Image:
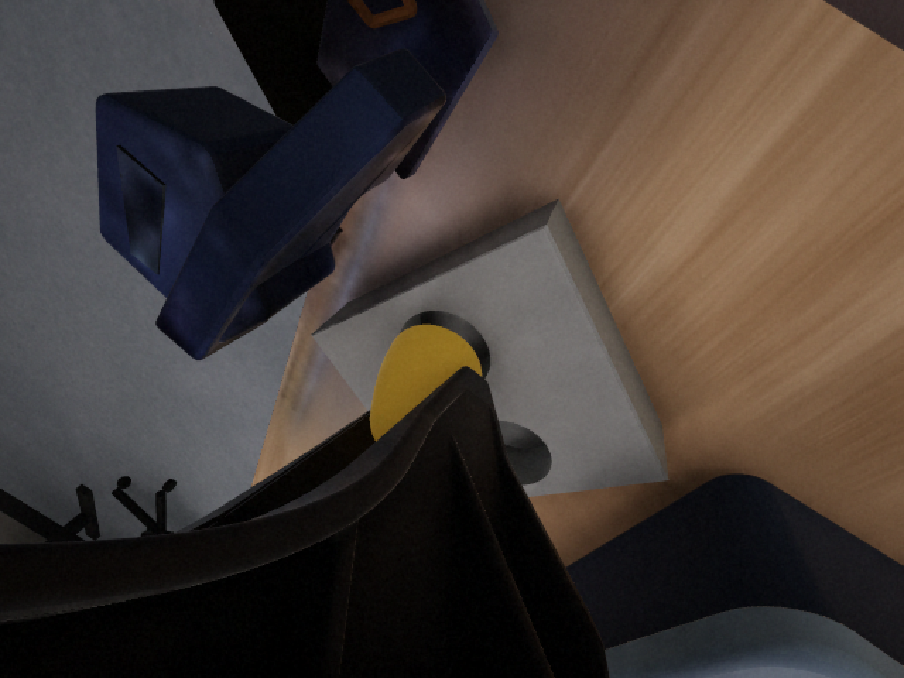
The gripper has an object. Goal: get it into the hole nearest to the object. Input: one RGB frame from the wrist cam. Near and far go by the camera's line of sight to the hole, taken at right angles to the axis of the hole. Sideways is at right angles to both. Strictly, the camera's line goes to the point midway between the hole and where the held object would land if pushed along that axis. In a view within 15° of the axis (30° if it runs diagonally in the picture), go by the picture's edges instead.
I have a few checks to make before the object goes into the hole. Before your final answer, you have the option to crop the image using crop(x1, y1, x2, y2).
crop(340, 280, 530, 470)
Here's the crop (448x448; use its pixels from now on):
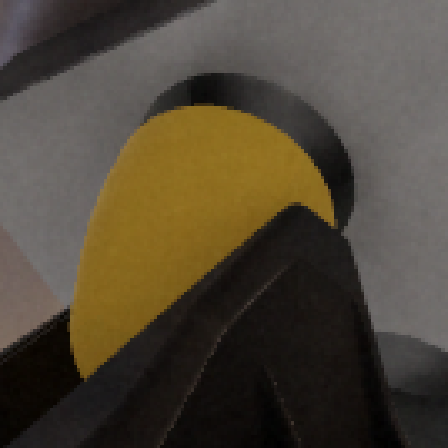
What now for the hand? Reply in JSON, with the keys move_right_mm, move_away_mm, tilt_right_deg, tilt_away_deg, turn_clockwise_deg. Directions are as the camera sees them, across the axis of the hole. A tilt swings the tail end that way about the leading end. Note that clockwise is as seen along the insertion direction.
{"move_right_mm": 0.0, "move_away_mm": 0.5, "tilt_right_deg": 1, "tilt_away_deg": 5, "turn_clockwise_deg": 0}
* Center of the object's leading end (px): (223, 207)
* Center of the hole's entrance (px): (243, 174)
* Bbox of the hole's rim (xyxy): [137, 72, 355, 265]
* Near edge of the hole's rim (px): (293, 93)
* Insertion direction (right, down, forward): [0.31, -0.51, 0.80]
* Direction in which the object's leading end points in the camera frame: [0.29, -0.45, 0.84]
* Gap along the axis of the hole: 9 mm
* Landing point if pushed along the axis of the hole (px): (244, 172)
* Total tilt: 5°
